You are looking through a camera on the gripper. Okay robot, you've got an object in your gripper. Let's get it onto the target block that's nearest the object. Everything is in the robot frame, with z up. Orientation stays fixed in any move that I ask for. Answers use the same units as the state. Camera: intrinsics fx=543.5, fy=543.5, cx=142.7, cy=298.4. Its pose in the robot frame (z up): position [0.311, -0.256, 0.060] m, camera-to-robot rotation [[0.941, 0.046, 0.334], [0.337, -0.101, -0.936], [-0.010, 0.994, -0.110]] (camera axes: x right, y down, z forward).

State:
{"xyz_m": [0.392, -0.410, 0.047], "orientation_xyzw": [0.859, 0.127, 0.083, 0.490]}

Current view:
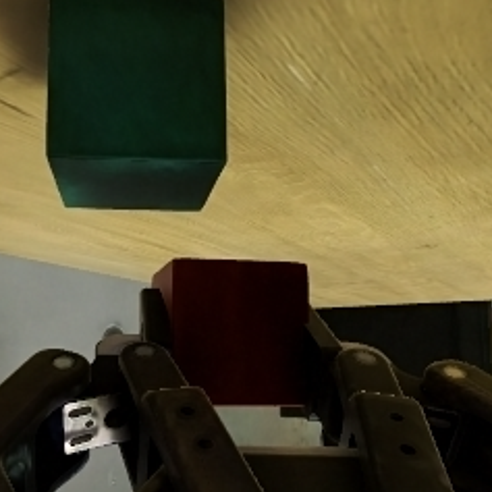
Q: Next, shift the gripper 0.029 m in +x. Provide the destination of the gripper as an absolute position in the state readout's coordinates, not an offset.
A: [0.421, -0.410, 0.047]
